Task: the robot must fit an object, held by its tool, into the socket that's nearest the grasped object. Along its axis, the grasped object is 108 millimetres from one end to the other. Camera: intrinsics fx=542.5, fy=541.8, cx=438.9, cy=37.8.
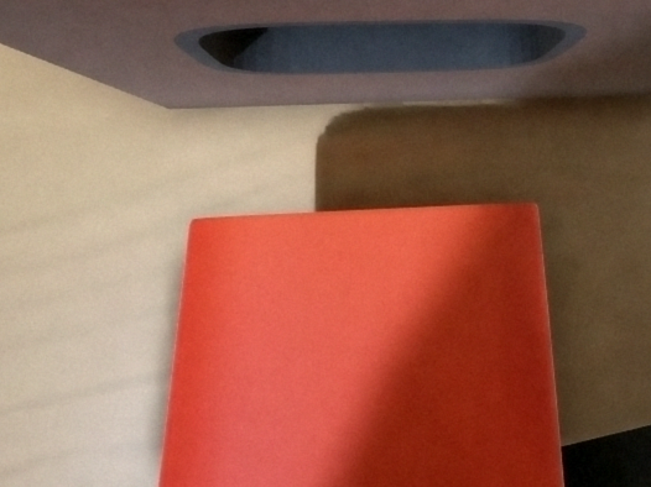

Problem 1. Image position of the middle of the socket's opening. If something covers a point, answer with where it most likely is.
[387, 51]
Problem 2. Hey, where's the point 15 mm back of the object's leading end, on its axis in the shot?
[369, 346]
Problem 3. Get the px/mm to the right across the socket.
8.0
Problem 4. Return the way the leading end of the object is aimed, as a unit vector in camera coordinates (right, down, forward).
[-0.04, -0.94, 0.35]
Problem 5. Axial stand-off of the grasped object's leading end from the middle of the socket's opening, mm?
19.3 mm
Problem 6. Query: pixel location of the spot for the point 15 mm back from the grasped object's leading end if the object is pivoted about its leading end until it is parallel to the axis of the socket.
[371, 344]
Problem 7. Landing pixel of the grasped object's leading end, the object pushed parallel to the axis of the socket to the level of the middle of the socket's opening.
[368, 61]
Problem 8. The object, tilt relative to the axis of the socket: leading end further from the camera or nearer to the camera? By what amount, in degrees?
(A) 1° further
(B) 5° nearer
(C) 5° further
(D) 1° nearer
C
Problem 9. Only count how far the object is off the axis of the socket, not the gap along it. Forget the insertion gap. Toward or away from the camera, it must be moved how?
Toward the camera
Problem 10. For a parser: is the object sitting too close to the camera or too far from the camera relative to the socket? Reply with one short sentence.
It is too far from the camera.
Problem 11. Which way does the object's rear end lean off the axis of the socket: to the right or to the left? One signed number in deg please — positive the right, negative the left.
-1
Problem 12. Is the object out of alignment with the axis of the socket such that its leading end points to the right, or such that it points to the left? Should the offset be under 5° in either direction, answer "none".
none
